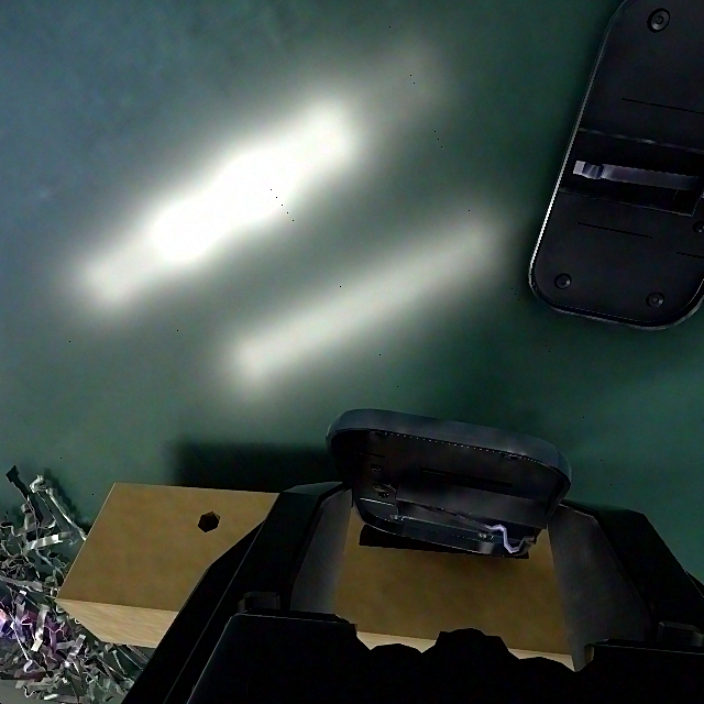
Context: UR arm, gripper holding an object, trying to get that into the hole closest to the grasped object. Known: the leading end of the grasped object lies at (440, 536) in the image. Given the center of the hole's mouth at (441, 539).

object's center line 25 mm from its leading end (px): (441, 509)
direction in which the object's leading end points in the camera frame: [0.13, 0.52, 0.84]
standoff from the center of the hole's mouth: 1.2 mm
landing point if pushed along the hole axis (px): (440, 538)
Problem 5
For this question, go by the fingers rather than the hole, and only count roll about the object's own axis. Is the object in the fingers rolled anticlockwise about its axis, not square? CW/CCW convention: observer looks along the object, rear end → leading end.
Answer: no
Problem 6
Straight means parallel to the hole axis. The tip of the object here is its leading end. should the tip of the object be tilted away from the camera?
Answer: no
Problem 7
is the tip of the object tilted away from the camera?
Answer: yes
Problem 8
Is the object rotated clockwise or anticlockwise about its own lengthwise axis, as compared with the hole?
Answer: clockwise
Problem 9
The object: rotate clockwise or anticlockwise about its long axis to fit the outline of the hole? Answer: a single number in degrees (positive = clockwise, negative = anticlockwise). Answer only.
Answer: -7
